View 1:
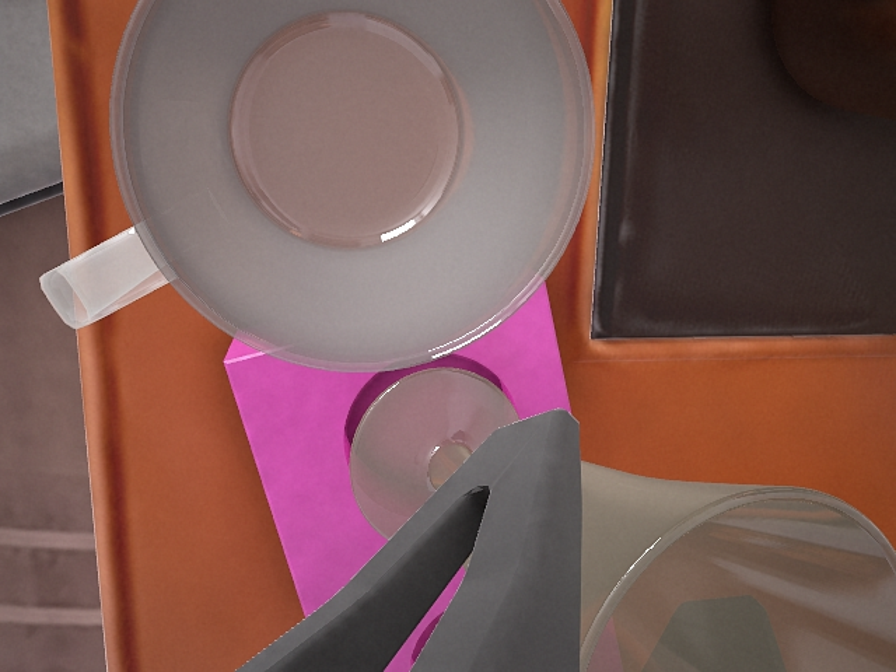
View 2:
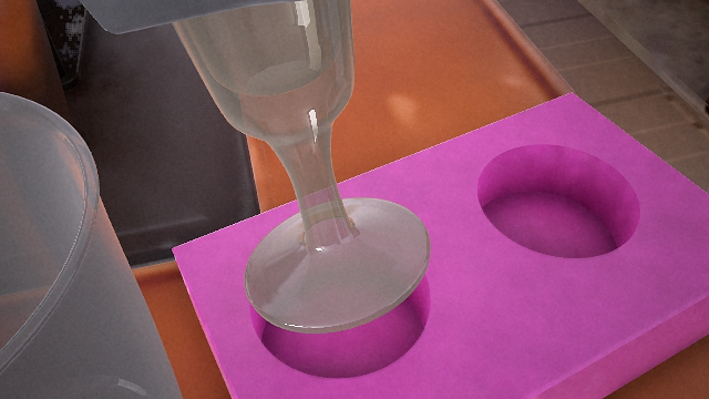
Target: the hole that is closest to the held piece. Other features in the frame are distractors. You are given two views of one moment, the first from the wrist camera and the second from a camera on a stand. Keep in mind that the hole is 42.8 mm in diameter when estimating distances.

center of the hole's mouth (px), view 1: [433, 437]
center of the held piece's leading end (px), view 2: [337, 261]
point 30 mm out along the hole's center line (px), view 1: [450, 490]
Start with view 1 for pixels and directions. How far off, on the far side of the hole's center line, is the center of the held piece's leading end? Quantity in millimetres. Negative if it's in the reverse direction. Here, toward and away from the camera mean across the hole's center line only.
-0.2
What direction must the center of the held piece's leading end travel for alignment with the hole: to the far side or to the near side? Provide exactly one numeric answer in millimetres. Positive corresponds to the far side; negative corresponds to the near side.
0.2
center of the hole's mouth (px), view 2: [340, 294]
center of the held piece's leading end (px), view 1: [438, 458]
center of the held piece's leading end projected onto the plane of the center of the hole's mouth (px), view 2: [339, 296]
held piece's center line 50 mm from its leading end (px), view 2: [269, 50]
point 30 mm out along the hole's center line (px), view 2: [334, 208]
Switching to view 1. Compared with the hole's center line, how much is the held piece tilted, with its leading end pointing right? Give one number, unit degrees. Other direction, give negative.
-15.0
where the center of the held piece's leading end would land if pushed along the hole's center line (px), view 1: [431, 437]
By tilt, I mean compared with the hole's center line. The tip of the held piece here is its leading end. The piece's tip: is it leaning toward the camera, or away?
away
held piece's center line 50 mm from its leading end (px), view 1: [540, 526]
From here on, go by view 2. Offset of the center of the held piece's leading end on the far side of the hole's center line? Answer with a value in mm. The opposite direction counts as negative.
-0.4
